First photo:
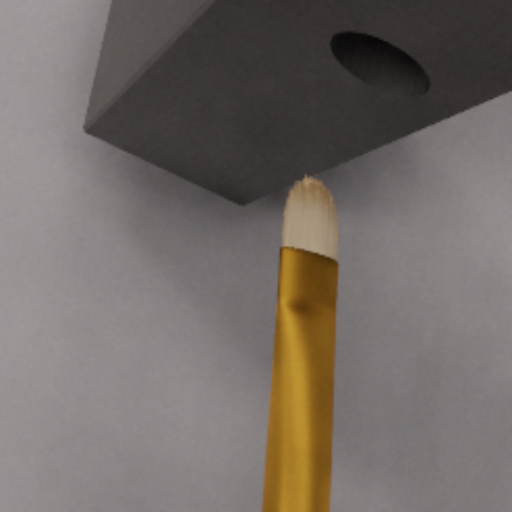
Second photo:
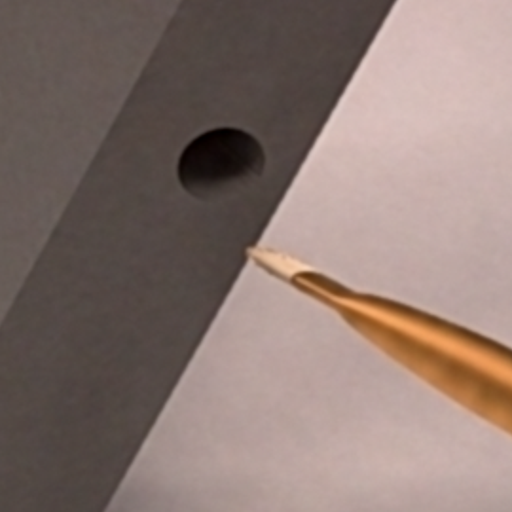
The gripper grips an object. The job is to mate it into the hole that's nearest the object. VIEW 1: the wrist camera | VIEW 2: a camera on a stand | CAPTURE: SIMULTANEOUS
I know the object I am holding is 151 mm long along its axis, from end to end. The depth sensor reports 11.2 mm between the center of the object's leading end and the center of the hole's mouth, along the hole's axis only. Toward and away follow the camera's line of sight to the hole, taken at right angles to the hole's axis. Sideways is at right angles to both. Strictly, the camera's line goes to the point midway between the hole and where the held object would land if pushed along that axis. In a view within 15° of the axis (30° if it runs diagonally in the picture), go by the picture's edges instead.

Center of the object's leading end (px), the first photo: (314, 175)
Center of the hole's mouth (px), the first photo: (380, 65)
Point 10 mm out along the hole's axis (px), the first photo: (353, 166)
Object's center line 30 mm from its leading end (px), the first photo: (299, 463)
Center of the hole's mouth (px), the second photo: (221, 164)
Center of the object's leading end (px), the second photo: (250, 249)
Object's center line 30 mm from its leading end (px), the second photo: (480, 374)
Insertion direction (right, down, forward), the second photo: [-0.56, -0.53, 0.64]
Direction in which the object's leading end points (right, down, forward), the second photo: [-0.72, -0.40, 0.56]
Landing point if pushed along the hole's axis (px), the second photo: (187, 191)
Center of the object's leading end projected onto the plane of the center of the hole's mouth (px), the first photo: (343, 65)
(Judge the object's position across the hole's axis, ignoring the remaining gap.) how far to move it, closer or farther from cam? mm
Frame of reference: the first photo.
closer, 2.2 mm
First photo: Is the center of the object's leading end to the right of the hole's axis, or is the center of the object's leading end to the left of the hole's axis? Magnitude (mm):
Left, 3.7 mm
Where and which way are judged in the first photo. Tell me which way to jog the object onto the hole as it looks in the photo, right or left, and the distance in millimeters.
Right, 3.7 millimeters
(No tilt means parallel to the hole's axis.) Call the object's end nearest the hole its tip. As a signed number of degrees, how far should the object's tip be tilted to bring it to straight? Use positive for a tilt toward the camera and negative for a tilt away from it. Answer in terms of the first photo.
+5°
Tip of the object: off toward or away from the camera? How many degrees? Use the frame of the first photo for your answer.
Away, 5°
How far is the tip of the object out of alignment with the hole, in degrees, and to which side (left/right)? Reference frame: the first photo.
12 degrees, left
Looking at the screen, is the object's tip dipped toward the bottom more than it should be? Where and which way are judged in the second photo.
Yes
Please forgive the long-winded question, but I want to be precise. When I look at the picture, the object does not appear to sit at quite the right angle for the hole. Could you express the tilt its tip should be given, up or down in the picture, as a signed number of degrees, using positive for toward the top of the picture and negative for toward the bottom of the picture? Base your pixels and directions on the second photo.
+12°
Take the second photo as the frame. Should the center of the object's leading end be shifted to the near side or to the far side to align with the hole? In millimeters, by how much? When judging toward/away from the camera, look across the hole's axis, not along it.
Far side, 1.0 mm
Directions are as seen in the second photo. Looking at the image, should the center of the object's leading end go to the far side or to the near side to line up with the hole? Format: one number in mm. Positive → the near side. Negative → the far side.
-1.0
